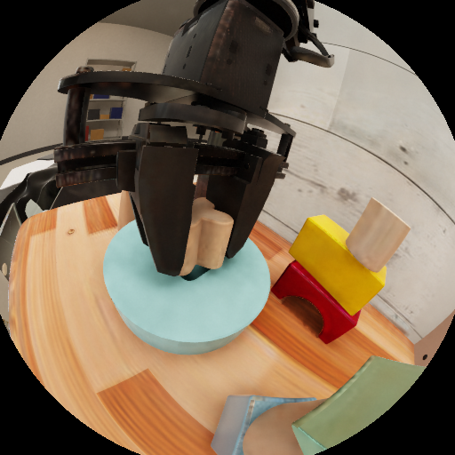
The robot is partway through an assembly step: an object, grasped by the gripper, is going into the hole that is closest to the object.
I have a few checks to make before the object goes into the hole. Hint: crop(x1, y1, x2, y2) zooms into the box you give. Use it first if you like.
crop(120, 190, 280, 350)
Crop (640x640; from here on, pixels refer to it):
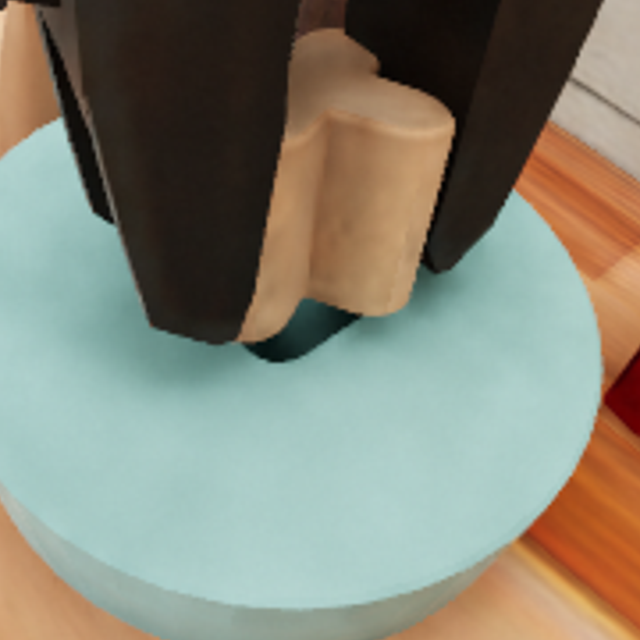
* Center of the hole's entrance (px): (280,259)
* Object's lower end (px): (283,255)
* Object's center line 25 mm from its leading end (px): (306,73)
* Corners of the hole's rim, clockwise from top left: (140,237), (286,172), (418,277), (274,376)
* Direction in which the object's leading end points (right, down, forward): [-0.21, 0.85, 0.49]
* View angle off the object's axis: 50°
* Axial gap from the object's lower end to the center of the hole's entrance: 3.6 mm
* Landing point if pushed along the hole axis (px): (279,274)
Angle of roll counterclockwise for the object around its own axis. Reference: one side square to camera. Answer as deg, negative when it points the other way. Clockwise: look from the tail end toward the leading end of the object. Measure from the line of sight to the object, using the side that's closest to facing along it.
+24
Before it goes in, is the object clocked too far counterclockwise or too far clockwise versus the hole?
clockwise
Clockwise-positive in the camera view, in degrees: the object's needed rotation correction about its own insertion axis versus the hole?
-23°
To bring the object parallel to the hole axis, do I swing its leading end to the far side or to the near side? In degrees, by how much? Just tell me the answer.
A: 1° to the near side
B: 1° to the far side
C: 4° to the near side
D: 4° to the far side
D
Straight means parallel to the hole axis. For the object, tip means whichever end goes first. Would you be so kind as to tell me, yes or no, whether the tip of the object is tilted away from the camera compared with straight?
No
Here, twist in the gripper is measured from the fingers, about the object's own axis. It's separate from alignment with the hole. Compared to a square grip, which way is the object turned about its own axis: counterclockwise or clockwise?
Clockwise
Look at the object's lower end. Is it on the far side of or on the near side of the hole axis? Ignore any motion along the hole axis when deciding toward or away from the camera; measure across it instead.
Near side
